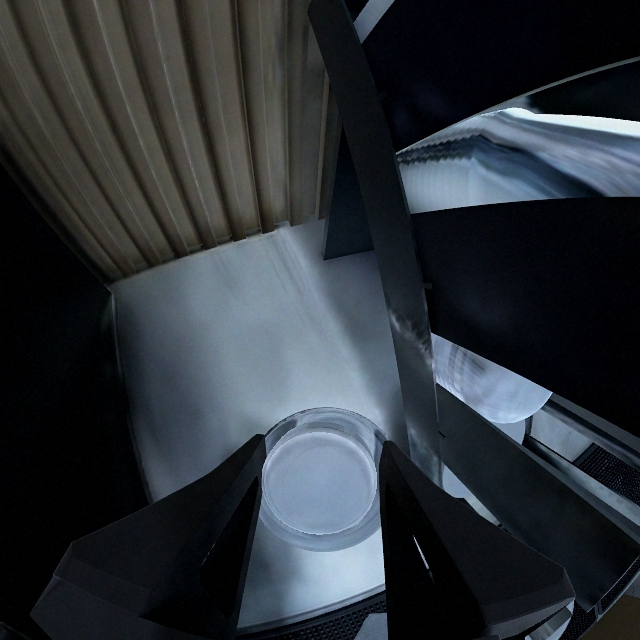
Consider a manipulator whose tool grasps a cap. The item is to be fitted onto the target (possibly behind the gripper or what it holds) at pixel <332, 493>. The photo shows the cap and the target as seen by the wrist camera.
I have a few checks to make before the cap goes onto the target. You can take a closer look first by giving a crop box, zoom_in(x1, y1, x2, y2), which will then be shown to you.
zoom_in(210, 340, 450, 580)
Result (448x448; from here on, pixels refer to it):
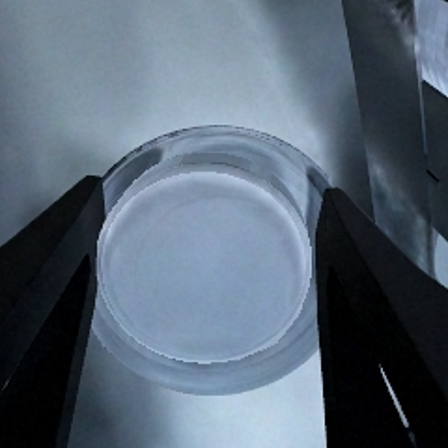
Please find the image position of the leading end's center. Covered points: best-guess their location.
[208, 247]
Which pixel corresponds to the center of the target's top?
[228, 286]
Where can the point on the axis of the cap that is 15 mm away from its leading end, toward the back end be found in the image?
[208, 263]
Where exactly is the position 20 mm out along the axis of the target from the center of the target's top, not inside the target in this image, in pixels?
[238, 300]
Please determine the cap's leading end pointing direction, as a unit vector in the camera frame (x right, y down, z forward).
[0.00, 0.27, 0.96]
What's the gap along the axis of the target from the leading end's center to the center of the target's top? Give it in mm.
Unclear from nearly end-on: about 5 to 21 mm. A look from the side would help.
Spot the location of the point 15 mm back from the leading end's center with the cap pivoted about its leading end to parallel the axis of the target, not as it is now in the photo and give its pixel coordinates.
[213, 253]
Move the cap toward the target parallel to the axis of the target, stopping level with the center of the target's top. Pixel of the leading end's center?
[205, 244]
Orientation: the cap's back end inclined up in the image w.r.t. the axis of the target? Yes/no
no
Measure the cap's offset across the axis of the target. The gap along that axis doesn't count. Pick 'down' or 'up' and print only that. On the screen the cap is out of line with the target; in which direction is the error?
up
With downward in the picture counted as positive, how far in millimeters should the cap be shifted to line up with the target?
+10.2 mm
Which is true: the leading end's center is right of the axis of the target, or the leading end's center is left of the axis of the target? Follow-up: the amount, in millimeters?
5.2 mm left
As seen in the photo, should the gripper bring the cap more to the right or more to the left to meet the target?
It should bring it more to the right.
